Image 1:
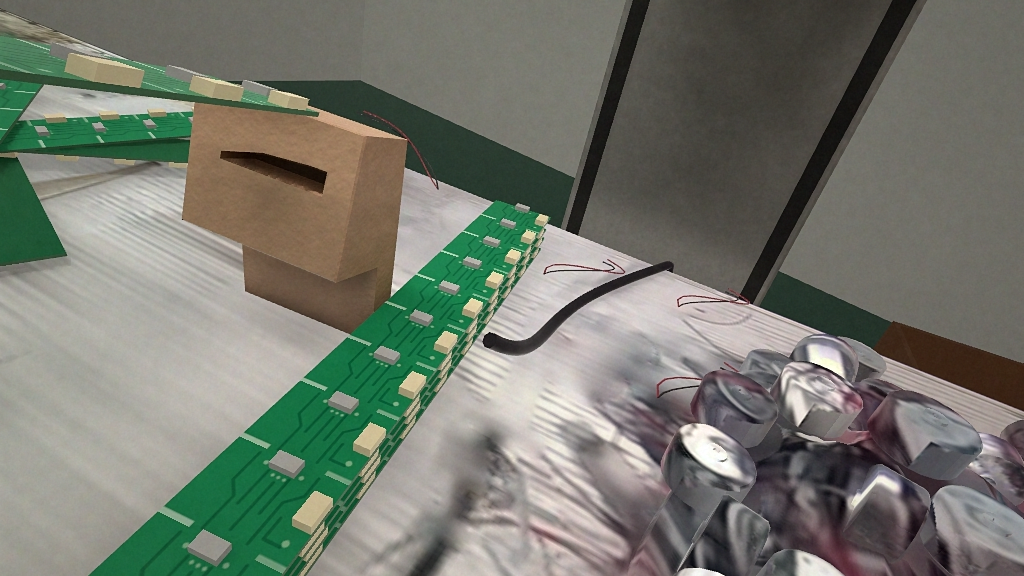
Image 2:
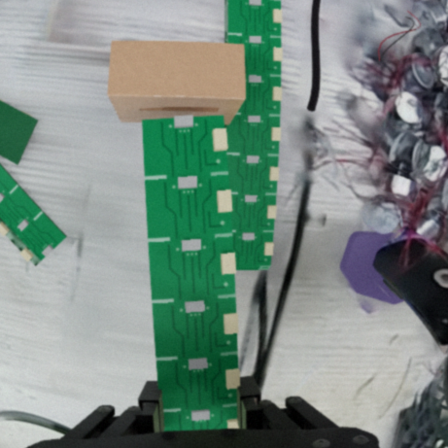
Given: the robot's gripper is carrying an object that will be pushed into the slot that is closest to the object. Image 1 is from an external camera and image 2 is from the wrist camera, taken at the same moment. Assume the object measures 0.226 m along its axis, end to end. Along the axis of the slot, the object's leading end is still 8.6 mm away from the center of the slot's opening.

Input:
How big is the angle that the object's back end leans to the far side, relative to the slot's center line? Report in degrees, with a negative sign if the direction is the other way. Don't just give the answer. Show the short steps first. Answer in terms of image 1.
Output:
If it were straight, the object would be seen about 40° from end-on
It's seen about 35° from end-on
Its back end leans 40 - 35 = 5° to the near side, so its leading end points to the far side
So: -5
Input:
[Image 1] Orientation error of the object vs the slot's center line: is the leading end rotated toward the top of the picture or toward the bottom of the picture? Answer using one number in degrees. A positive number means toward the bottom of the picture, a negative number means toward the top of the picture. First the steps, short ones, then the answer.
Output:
Leading end at (264, 92)
50 mm back along its center line: (63, 56)
If it were straight, that would be at (42, 51)
The difference has a component of 3.3 px toward the bottom of the picture
At about 6.85 px/mm, that's 3.3 / 6.85 = 0.5 mm
Its back end leans asin(0.5 / 50) = 1° that way, so its leading end points toward the top of the picture
So: -1
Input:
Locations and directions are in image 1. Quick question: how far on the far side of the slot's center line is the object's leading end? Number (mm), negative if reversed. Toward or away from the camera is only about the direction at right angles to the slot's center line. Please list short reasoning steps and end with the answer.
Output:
Image 1: leading end at (264, 92), slot at (272, 164)
Image 2: leading end at (182, 116), slot at (178, 108)
Let g be the gap along the axis, d the offset away from image 1's camera, and s the offset downward in image 1
s ≈ -18.2 mm
In image 1 it looks 0.0 mm out along the axis: 0.63 g + 0.77 d + 0.07 s = 0.0
In image 2 it looks 2.9 mm out along the axis: 0.96 g + 0.06 d + 0.28 s = 2.9
Solving: g = 8.7 mm, d = -5.4 mm
So: -5.4
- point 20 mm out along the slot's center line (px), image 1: (214, 165)
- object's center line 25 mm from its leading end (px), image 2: (187, 183)
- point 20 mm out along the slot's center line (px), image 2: (177, 155)
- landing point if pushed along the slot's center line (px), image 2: (183, 94)
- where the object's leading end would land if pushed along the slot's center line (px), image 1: (287, 96)
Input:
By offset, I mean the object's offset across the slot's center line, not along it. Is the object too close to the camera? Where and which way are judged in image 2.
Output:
Yes.
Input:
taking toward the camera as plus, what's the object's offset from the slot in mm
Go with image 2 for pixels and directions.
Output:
+18.9 mm
